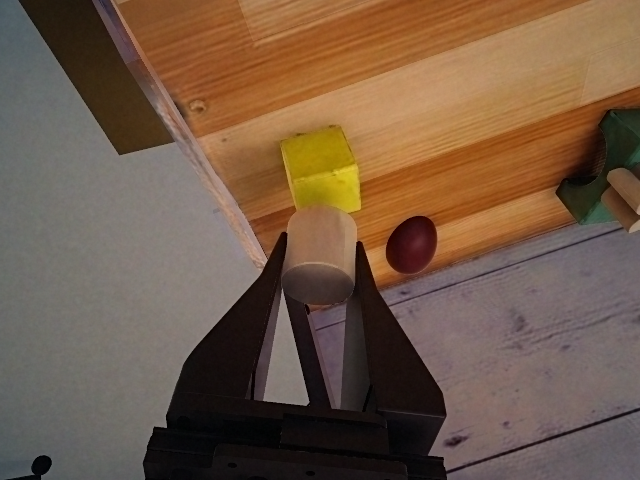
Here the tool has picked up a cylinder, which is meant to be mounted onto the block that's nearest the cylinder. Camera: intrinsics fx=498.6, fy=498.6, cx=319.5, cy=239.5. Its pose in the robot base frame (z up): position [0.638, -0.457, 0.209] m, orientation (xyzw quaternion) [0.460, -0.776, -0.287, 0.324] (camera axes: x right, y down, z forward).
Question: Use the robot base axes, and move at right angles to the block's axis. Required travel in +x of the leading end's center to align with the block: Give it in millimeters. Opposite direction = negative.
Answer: -3
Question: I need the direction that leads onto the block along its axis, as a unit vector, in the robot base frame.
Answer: [0.00, 0.00, -1.00]
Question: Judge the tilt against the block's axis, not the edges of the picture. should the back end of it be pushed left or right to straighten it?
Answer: right
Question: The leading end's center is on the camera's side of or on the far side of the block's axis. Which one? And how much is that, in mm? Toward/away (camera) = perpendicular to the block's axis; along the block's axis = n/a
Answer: 2 mm to the camera's side
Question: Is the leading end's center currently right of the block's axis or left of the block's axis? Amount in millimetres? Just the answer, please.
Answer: 7 mm left
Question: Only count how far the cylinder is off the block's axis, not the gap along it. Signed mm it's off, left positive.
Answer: 7 mm
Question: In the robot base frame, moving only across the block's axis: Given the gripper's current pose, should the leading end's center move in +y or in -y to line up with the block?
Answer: -y
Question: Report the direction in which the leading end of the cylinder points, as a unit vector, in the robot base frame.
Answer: [-0.11, -0.28, -0.95]
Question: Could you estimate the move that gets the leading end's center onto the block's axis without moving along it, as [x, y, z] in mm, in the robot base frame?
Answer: [-2.7, -6.4, 0.0]
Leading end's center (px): [322, 227]
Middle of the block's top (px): [328, 197]
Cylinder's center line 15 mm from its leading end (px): [320, 255]
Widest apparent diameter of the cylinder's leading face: 69 px
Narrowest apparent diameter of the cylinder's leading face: 45 px
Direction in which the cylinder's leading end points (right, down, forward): [0.07, -0.76, 0.64]
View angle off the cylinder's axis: 49°
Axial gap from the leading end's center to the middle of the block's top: 16 mm
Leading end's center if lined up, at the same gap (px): [338, 224]
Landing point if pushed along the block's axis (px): [313, 200]
